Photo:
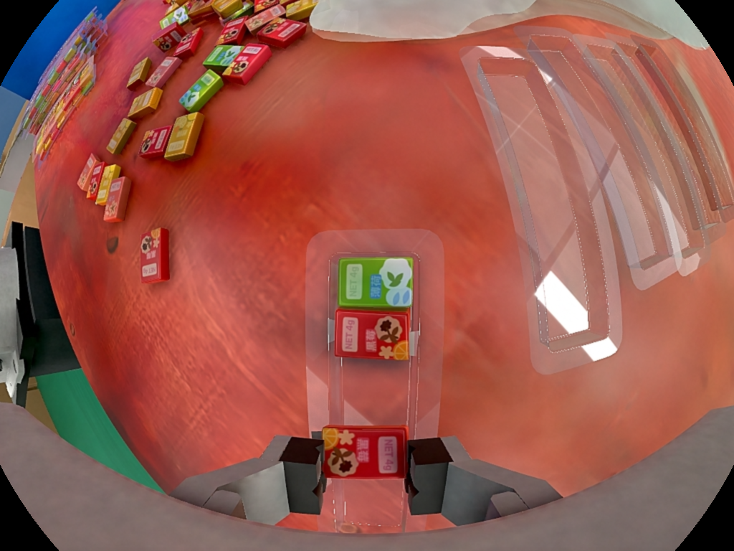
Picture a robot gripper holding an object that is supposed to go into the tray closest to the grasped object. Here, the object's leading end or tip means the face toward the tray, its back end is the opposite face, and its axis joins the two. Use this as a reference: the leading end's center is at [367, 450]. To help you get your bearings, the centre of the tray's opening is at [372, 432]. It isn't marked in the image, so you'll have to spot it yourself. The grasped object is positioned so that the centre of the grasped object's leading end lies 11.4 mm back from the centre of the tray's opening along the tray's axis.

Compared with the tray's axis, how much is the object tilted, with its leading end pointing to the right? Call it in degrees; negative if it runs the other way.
-4
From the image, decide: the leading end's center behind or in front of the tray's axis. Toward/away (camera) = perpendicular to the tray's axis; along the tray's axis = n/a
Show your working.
Leading end at [367, 450], tray at [372, 432]
Gap along the axis ≈ 11.4 mm
Pushed straight in, it lands at [371, 433]
Its miss has a component of 2.0 px away from the viewer
Scale that way ≈ 2.44 px/mm
Offset = 2.0 / 2.44 = 0.8 mm
Answer: behind
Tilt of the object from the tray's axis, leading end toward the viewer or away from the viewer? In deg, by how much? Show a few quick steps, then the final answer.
If it were straight, the object would be seen about 32° from end-on
It's seen about 15° from end-on
Its back end leans 32 - 15 = 17° toward the viewer, so its leading end points away from the viewer
Answer: away, 17 deg
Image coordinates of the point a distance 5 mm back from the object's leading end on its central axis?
[367, 454]
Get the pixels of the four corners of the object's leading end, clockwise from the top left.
[325, 423], [409, 424], [408, 474], [324, 473]
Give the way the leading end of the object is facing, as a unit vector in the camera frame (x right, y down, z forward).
[-0.01, 0.35, 0.94]
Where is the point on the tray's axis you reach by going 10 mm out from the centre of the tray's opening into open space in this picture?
[368, 446]
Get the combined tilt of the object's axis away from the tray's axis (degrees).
19 deg
